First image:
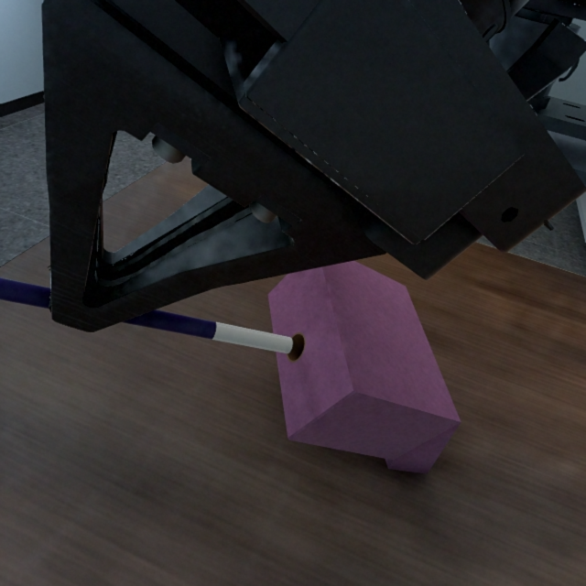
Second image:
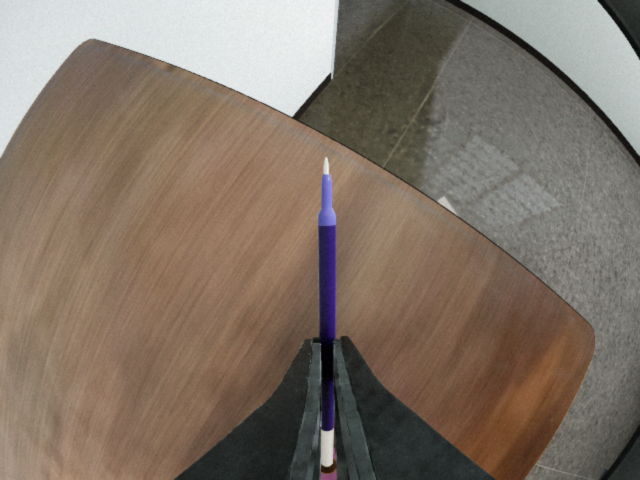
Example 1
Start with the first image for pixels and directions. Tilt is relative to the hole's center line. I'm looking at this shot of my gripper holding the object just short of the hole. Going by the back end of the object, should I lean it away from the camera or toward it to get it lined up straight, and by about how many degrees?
Toward the camera, 6°

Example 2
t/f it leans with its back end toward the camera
false

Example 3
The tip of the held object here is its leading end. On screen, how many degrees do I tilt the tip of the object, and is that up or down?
6°, down
